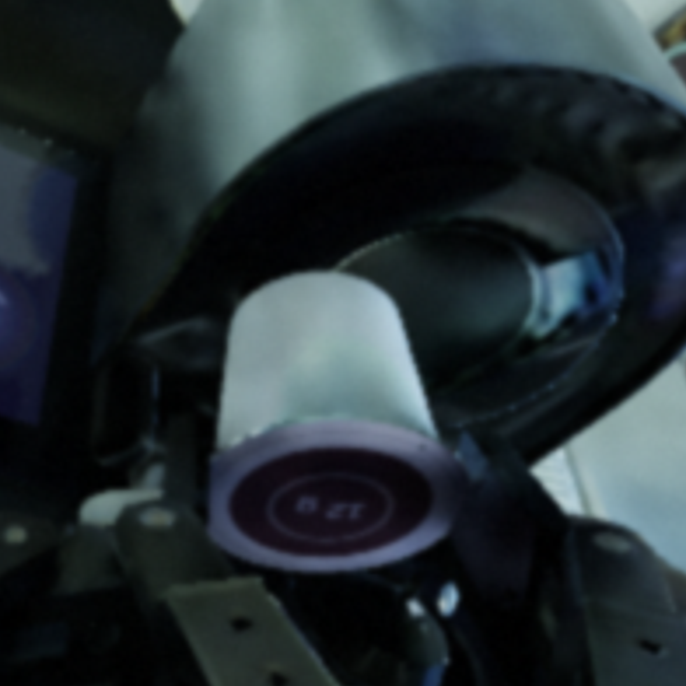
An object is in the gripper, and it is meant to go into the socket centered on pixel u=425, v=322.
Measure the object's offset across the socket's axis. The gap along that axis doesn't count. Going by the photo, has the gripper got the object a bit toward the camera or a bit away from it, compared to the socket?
A bit toward the camera, 8.2 mm.
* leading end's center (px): (313, 331)
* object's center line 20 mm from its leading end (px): (320, 403)
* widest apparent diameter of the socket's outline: 251 px
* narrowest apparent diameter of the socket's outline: 164 px
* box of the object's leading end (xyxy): [229, 269, 399, 385]
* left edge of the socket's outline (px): (304, 343)
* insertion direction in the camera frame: [0.00, -0.73, 0.69]
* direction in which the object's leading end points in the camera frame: [0.02, -0.72, 0.69]
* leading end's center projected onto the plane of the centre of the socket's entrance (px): (311, 317)
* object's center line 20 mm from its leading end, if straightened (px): (322, 403)
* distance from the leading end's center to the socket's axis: 25.5 mm
